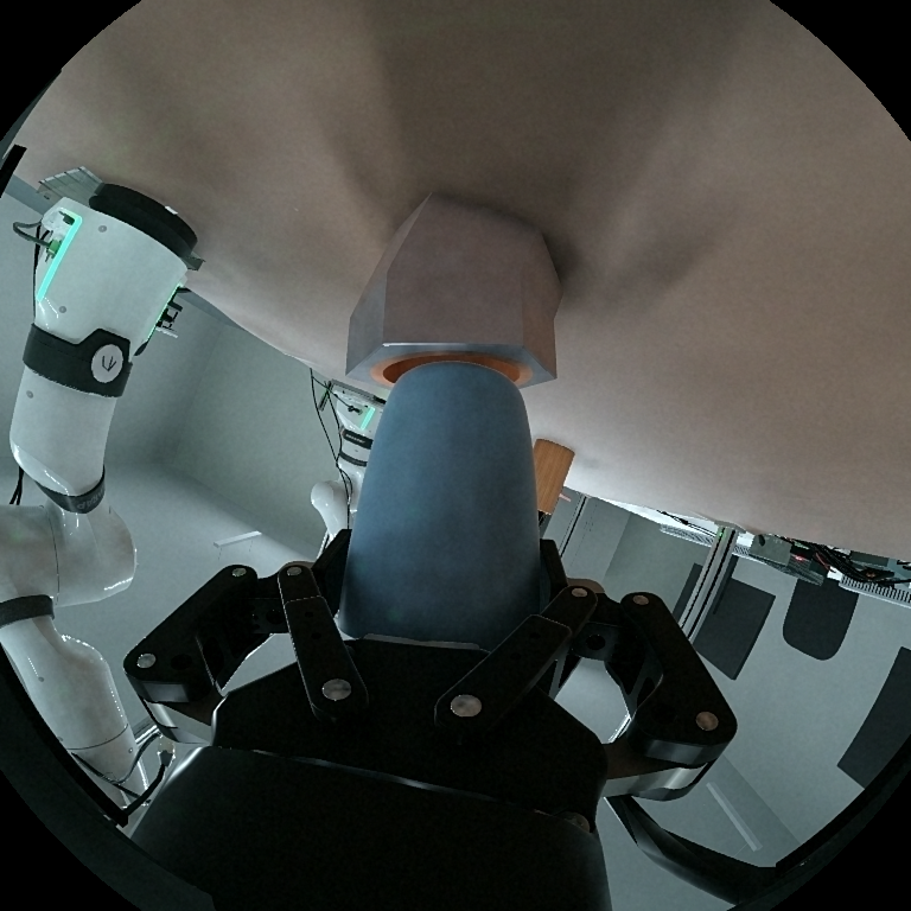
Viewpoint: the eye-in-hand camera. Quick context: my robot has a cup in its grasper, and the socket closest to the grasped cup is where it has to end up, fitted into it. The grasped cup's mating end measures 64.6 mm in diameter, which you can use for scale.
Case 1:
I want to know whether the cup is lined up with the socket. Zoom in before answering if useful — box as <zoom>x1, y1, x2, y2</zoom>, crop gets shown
<zoom>220, 190, 750, 720</zoom>
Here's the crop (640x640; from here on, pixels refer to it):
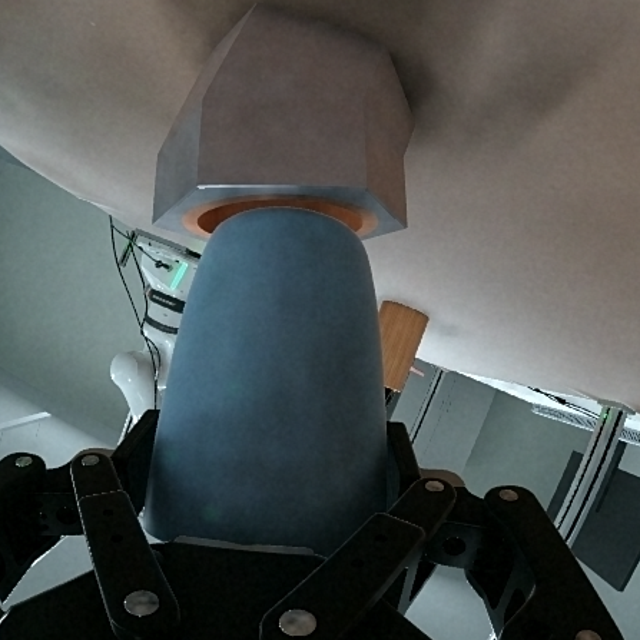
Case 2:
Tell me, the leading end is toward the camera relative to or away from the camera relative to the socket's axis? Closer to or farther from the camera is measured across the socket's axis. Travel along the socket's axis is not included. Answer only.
toward
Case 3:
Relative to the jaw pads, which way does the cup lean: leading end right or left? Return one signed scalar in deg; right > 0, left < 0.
1
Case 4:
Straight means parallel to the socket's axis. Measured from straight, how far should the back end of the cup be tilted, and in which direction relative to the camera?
13°, away from the camera
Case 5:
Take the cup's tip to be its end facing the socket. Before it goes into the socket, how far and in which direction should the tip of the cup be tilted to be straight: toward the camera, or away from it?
13° toward the camera
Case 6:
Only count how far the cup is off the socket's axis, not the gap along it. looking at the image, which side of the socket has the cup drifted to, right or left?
right
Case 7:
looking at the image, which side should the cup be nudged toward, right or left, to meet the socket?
left
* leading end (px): [288, 236]
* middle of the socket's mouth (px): [280, 225]
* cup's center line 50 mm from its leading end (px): [277, 370]
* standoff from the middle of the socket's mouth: 7 mm
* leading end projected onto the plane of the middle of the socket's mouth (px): [288, 216]
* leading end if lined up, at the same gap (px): [279, 243]
